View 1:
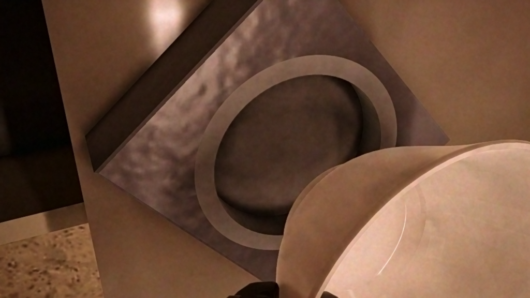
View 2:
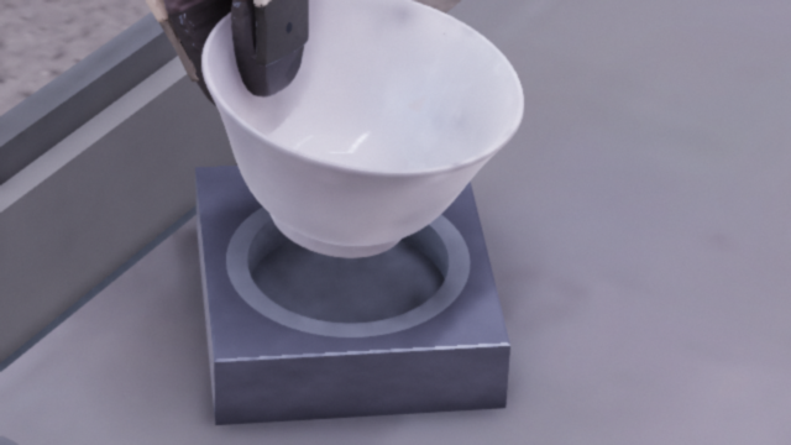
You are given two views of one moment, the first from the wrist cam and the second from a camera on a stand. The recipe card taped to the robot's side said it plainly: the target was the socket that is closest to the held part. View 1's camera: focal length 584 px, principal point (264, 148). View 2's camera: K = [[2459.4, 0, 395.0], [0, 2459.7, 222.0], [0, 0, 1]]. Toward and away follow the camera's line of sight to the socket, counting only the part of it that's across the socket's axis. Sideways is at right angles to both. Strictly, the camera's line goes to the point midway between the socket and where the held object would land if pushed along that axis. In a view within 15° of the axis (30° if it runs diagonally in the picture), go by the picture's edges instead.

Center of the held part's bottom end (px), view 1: (340, 221)
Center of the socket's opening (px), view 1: (301, 160)
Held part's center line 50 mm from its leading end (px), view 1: (418, 287)
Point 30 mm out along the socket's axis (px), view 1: (330, 194)
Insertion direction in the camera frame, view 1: [-0.36, -0.46, 0.81]
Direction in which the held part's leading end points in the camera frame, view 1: [-0.46, -0.37, 0.81]
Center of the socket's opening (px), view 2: (348, 258)
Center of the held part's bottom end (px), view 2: (338, 214)
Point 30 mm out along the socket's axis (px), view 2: (349, 200)
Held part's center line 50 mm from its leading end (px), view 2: (357, 113)
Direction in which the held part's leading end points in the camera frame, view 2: [-0.16, 0.79, 0.59]
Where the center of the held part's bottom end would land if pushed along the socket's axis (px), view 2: (337, 278)
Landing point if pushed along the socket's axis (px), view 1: (308, 182)

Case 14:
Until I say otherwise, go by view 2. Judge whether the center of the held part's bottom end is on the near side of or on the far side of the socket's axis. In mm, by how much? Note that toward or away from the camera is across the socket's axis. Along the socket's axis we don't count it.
Near side, 13.1 mm

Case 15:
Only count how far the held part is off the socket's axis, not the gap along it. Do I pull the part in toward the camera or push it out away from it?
Push it out away from the camera, 13.1 mm.

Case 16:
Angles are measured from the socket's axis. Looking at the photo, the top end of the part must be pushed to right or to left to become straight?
left

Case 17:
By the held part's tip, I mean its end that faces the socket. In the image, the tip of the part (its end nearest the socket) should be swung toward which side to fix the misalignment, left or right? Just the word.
right

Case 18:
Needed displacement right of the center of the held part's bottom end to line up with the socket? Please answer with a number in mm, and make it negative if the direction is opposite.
4.5
